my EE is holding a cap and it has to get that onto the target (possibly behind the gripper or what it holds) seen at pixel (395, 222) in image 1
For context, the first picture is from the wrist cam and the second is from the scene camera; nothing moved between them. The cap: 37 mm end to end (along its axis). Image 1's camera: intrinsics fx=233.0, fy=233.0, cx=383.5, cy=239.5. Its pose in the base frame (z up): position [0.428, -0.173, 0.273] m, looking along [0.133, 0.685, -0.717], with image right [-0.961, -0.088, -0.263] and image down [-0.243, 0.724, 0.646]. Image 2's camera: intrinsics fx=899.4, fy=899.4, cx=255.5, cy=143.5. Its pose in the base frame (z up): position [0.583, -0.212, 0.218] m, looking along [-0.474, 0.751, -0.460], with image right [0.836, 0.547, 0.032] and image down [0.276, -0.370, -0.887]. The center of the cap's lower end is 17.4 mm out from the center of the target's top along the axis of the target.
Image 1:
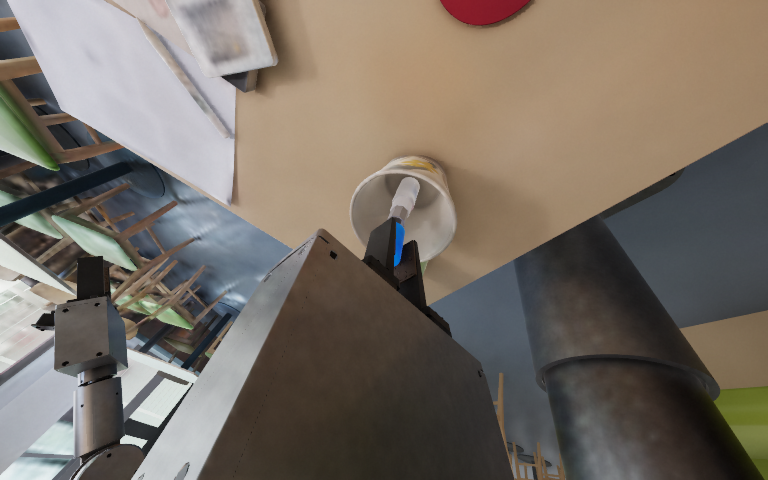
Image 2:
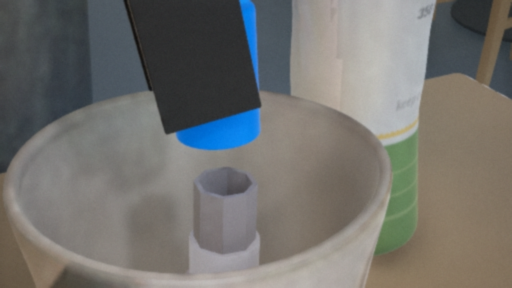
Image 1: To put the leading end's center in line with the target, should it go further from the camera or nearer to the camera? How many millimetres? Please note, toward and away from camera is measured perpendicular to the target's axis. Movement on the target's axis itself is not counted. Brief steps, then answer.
Image 1: leading end at (392, 231), target at (395, 222)
Image 2: leading end at (218, 132), target at (225, 182)
Let g be the gap along the axis, d the offset away from image 1's camera, and s the offset to the right in image 1
s ≈ 0.2 mm
In image 1 it looks 8.5 mm out along the axis: 0.63 g + 0.77 d = 8.5
In image 2 it looks 14.0 mm out along the axis: 0.87 g + 0.36 d + 0.34 s = 14.0
Solving: g = 17.3 mm, d = -3.1 mm
Answer: 3.1 mm further

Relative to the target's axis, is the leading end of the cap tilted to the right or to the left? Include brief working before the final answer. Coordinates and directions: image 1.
Leading end at (392, 231)
10 mm back along its center line: (391, 237)
If it were straight, that would be at (390, 237)
The difference has a component of 0.9 px to the right
At about 1.06 px/mm, that's 0.9 / 1.06 = 0.8 mm
Its tail end leans asin(0.8 / 10) = 5° that way, so its leading end points to the left
Answer: Left
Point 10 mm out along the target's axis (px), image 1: (393, 228)
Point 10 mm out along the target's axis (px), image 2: (226, 152)
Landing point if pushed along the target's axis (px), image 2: (217, 185)
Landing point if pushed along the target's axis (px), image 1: (396, 220)
